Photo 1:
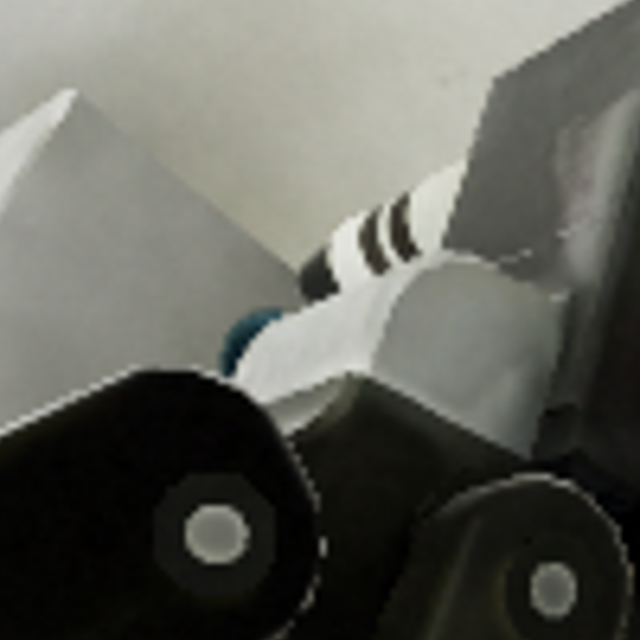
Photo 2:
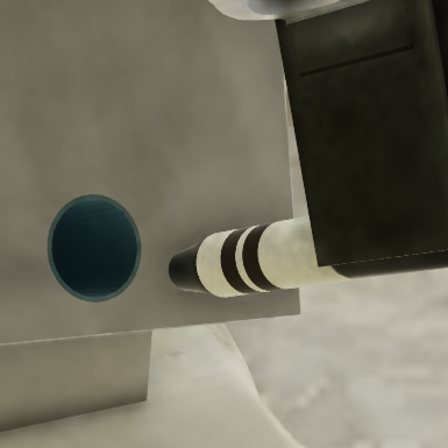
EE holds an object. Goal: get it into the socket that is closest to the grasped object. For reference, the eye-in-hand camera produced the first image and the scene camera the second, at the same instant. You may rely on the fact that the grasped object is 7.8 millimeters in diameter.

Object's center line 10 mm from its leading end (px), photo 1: [375, 256]
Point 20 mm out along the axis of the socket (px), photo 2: [178, 240]
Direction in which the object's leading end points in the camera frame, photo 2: [-0.58, 0.10, 0.81]
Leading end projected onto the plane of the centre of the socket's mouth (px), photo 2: [136, 274]
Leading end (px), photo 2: [180, 271]
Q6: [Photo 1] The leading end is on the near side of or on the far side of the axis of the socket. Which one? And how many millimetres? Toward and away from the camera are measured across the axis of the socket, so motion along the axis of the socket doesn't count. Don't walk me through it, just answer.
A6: 0.6 mm to the near side
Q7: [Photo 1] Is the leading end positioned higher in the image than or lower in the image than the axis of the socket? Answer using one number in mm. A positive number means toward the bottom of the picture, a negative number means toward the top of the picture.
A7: -7.0
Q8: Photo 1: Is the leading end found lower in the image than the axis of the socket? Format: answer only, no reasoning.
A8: No
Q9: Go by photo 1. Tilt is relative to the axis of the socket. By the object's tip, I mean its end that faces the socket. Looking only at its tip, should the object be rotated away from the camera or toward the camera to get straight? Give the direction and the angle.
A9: Toward the camera, 5°
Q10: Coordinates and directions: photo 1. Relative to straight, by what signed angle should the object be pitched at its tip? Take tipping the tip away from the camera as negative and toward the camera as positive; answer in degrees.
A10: +5°
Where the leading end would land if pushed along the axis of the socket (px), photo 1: [248, 312]
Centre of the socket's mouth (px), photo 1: [279, 378]
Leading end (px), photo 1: [314, 285]
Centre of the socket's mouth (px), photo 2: [95, 248]
